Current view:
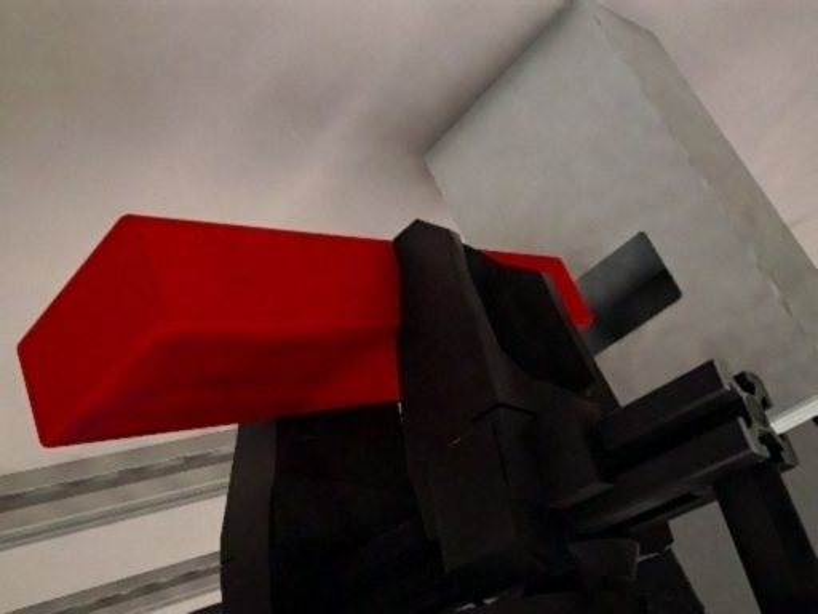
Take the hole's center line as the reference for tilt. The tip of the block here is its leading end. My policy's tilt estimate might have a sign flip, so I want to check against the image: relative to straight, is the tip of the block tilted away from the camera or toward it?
The tip is tilted away from the camera.
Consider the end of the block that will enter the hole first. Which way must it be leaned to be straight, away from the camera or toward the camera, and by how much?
Toward the camera, 4°
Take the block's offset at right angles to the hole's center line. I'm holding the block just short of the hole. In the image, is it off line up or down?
down
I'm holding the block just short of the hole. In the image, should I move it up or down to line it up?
up
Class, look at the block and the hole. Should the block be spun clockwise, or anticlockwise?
anticlockwise
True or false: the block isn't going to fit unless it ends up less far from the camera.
True
